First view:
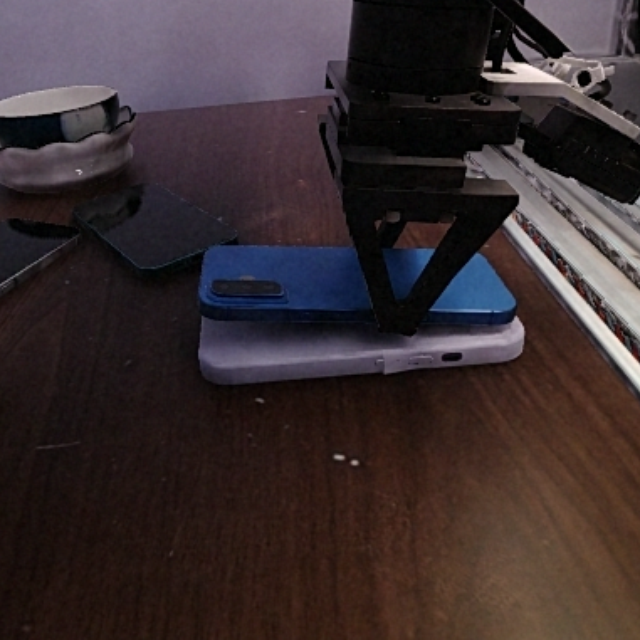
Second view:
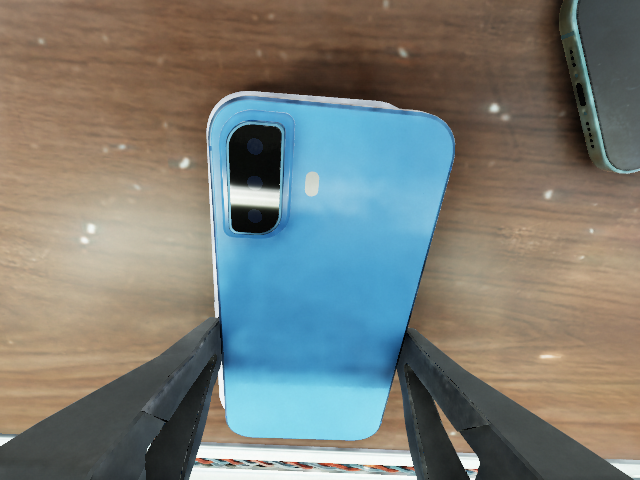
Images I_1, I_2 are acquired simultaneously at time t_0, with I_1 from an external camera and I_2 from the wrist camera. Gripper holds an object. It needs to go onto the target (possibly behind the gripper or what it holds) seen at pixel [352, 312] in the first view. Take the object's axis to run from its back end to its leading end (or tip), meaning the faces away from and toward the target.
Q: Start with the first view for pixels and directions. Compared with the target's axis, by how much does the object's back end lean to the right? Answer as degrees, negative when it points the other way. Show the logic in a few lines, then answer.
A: Leading end at x=349, y=289
10 mm back along its center line: x=351, y=270
If it were straight, that would be at x=349, y=270
The difference has a component of 2.2 px to the right
At about 2.08 px/mm, that's 2.2 / 2.08 = 1.1 mm
Its back end leans asin(1.1 / 10) = 6° that way, so its leading end points to the left
Answer: 6

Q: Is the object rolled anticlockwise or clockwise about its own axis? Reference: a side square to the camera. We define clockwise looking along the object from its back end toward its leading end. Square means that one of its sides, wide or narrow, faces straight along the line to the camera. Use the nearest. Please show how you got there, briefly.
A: Across its leading end, its midline runs from x=201, y=286 to x=498, y=291
Square to the camera, that would run from x=204, y=276 to x=503, y=302
So it's rolled about 9° anticlockwise
Answer: anticlockwise

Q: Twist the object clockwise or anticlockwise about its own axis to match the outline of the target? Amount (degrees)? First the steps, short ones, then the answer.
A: Across its leading end, its midline runs from x=201, y=286 to x=498, y=291
Matched to the target, that would run from x=201, y=287 to x=497, y=290
So it's rolled about 1° clockwise
Answer: anticlockwise, 1 deg

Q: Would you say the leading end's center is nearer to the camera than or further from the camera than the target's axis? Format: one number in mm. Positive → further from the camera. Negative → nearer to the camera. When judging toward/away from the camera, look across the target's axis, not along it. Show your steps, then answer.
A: The first view: leading end at x=349, y=289, target at x=352, y=312
The second view: leading end at x=315, y=305, target at x=303, y=292
Let g be the gap along the axis, d the offset away from the first view's camera, and s the offset to the right in the first view
s ≈ -1.1 mm
In the first view it looks 11.5 mm out along the axis: 0.87 g + 0.49 d = 11.5
In the second view it looks 5.2 mm across the axis (right is positive): 0.99 d - 0.12 s = 5.2
Solving: g = 10.3 mm, d = 5.1 mm
Answer: 5.1

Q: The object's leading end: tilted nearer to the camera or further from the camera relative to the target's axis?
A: nearer

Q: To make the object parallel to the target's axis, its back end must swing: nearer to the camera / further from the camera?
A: nearer

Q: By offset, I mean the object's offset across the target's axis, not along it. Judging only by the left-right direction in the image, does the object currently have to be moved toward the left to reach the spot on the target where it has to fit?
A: No

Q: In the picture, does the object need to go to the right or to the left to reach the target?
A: It needs to go to the right.

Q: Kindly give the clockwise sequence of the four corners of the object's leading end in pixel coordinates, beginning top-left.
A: x=205, y=257, x=478, y=261, x=522, y=326, x=195, y=321

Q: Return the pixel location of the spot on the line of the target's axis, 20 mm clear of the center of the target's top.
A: x=351, y=276

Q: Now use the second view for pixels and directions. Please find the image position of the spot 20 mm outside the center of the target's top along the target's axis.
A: x=301, y=320

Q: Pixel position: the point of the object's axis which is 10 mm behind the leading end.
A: x=315, y=322

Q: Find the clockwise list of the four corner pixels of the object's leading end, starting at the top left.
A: x=211, y=90, x=456, y=113, x=374, y=426, x=229, y=422

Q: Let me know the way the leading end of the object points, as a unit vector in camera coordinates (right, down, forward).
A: [-0.02, -0.45, 0.89]

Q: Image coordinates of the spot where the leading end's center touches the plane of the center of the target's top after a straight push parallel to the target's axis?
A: x=315, y=292

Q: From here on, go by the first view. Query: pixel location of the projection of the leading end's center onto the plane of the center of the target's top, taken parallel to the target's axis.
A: x=350, y=307
